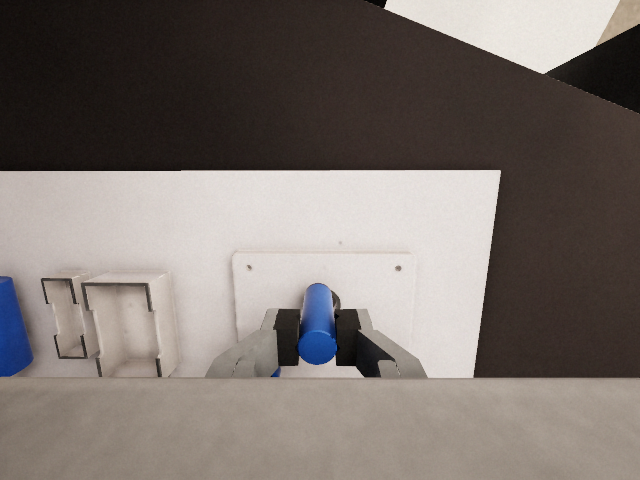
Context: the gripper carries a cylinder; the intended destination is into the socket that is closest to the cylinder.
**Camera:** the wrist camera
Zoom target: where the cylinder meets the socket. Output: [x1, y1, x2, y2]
[260, 240, 400, 380]
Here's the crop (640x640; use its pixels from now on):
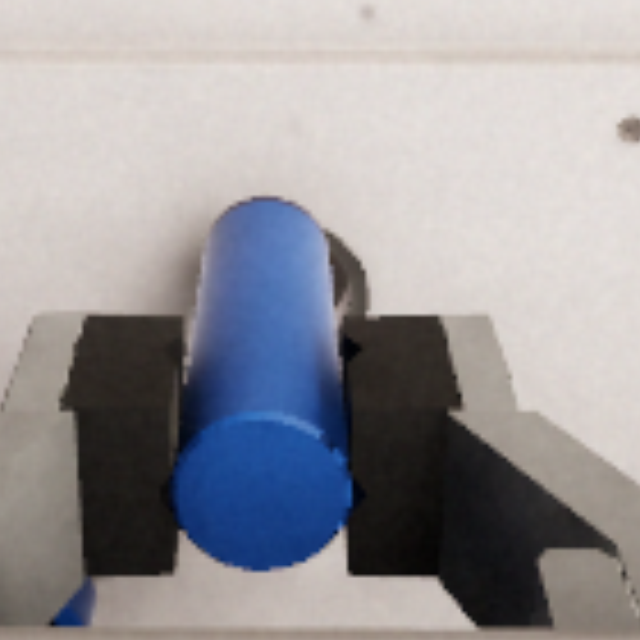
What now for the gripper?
Move the cylinder 3.0 mm right and 9.6 mm away from the camera. Then push it straight in.
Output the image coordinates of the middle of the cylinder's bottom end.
(266, 252)
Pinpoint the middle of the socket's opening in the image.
(287, 296)
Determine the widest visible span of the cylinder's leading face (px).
123
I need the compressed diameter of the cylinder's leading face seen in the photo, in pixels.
114
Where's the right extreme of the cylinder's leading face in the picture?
(327, 253)
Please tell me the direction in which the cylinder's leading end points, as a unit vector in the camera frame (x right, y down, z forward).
[0.00, -0.22, 0.98]
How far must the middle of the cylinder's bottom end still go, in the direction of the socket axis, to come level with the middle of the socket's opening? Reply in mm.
7.7 mm
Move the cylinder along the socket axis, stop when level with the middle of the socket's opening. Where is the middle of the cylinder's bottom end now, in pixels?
(267, 228)
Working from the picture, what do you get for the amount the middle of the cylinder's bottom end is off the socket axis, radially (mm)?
10.1
